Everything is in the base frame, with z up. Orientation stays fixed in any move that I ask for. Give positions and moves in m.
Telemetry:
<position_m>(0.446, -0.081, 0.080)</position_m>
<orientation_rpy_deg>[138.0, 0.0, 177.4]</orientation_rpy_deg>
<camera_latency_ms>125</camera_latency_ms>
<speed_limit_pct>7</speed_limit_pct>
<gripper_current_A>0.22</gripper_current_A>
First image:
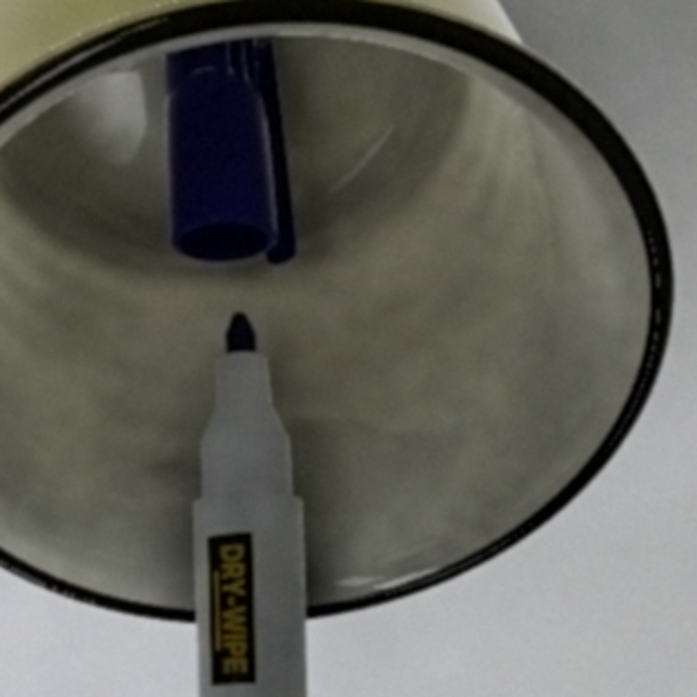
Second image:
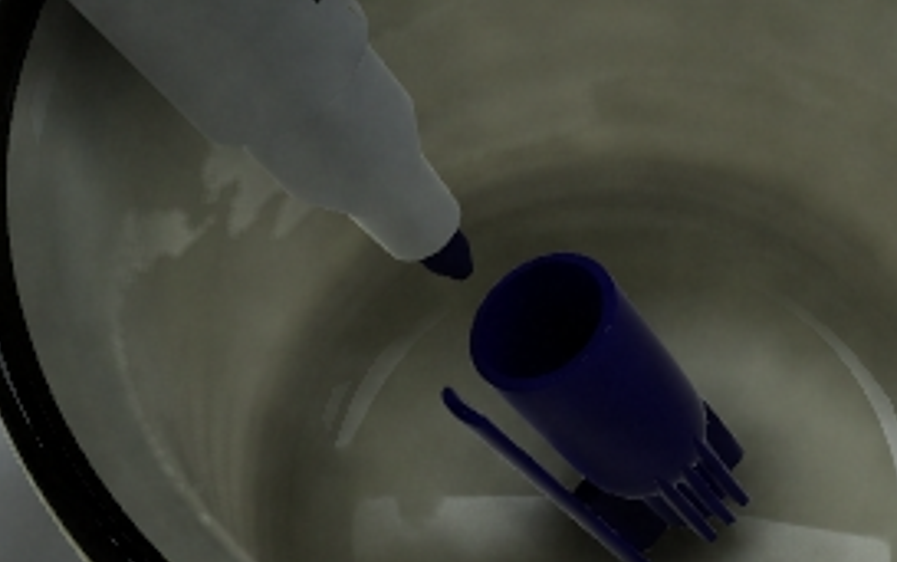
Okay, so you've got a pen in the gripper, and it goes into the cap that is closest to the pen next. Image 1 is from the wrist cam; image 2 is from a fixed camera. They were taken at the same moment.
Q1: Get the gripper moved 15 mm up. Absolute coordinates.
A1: (0.446, -0.081, 0.095)
